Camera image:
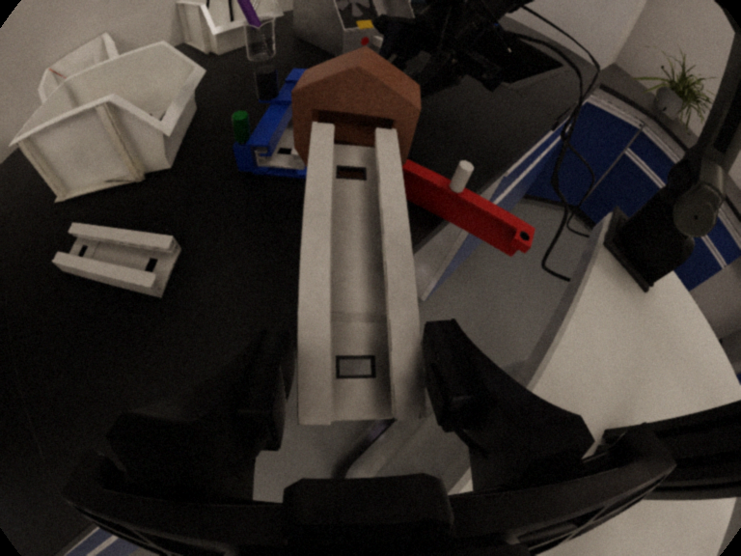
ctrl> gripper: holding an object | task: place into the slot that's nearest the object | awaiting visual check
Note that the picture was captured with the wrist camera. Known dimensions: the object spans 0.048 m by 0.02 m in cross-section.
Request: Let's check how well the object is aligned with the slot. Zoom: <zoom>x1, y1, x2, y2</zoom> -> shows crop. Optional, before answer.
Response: <zoom>80, 0, 530, 450</zoom>
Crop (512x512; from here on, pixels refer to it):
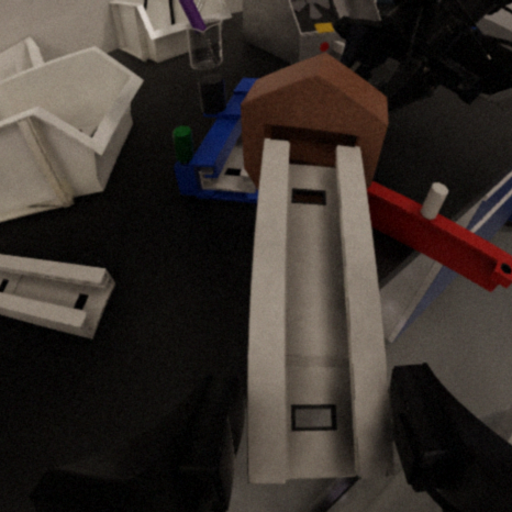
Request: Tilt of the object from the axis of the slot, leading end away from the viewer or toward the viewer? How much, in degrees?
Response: Toward, 4 degrees
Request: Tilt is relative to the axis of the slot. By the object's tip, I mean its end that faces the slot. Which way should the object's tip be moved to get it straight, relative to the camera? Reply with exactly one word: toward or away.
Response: away
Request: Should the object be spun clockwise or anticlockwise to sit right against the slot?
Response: anticlockwise
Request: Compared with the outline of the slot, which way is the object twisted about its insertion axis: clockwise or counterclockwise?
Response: It's twisted clockwise.
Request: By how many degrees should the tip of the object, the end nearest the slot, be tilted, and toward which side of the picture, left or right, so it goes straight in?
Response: 9° to the right
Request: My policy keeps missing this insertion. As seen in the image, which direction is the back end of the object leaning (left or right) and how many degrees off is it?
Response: Right, 9 degrees
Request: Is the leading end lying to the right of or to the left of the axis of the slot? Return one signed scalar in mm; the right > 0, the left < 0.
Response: +1.5
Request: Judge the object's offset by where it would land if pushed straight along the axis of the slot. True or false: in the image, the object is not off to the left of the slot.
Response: True
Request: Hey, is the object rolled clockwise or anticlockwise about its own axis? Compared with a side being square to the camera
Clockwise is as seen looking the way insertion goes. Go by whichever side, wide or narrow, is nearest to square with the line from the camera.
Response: Clockwise
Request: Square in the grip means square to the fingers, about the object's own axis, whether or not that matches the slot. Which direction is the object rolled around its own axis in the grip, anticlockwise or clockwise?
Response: Clockwise
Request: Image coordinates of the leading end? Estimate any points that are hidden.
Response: (310,155)
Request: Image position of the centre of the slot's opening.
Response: (309,145)
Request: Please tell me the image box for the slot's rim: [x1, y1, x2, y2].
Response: [264, 123, 359, 168]
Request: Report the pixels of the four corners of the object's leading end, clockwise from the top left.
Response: (264,137), (360,146), (351,173), (263,166)
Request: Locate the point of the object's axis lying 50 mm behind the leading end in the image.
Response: (311,232)
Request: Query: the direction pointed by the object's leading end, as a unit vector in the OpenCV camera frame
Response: [-0.04, -0.93, 0.37]
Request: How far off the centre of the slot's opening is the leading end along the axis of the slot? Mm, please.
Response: 9.3 mm
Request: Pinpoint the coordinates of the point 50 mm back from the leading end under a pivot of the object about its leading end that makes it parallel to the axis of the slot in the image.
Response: (294,224)
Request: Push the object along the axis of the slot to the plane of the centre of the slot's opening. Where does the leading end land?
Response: (312,145)
